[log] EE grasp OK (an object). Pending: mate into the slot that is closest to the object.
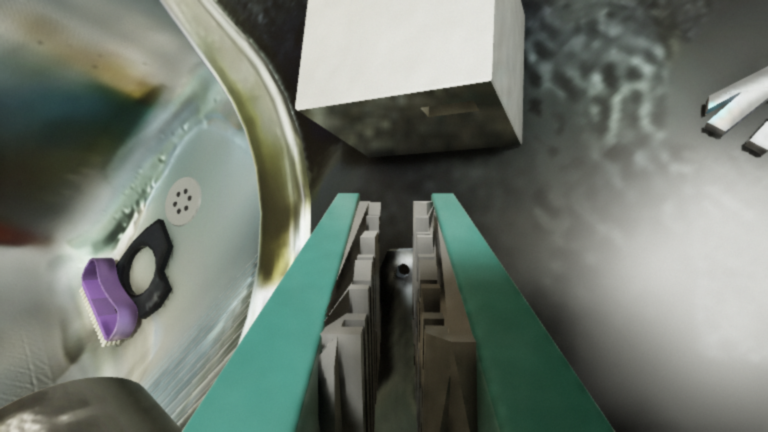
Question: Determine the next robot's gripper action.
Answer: Tilt the object's back end 14° towards the camera, pivoting on its leading end. Turn it 14° counterclockwise, as seen from its back end. Move the object 7.2 mm right and 2.5 mm away from the camera. Then slide it straight in.
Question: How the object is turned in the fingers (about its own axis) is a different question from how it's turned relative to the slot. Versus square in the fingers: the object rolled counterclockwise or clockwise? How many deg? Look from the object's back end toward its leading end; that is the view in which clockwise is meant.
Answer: Counterclockwise, 13°
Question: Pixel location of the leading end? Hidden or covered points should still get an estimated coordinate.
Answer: (405, 248)
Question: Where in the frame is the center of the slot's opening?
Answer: (449, 109)
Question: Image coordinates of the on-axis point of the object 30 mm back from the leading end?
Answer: (394, 397)
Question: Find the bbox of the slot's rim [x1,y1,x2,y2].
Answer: [420, 100, 479, 117]
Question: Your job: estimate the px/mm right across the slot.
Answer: 4.8
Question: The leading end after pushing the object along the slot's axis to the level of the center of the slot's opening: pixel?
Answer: (415, 102)
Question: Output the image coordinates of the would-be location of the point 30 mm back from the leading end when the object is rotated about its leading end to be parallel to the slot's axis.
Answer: (394, 412)
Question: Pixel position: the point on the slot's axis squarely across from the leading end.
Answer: (442, 252)
